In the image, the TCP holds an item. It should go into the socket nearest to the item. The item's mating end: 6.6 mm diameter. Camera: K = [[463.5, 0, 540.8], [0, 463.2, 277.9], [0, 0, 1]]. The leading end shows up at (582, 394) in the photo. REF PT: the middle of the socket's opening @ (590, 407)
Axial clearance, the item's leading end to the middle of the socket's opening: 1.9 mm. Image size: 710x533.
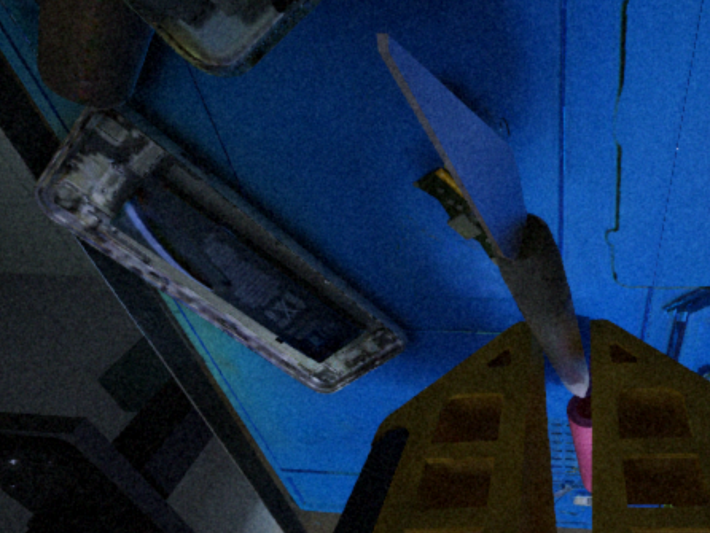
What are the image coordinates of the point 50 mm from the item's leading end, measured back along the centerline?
(572, 371)
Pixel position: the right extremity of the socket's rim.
(603, 405)
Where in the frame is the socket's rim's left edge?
(576, 409)
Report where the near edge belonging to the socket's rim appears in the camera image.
(592, 419)
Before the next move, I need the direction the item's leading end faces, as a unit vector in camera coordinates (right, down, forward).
[0.13, 0.36, 0.92]
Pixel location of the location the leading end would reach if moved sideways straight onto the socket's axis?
(589, 404)
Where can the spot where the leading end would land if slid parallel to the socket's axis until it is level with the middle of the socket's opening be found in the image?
(582, 398)
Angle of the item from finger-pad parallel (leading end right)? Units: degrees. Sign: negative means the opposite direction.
0
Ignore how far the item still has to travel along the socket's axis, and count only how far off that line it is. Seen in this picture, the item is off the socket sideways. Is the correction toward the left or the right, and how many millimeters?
Toward the right, 2.0 mm
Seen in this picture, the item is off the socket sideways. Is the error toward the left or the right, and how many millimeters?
Toward the left, 2.0 mm
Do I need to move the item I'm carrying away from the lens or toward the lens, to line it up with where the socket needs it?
I need to move it toward the lens.
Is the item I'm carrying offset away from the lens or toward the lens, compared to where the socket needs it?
It's offset away from the lens.
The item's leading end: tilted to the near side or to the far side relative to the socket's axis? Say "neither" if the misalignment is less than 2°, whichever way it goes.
far side
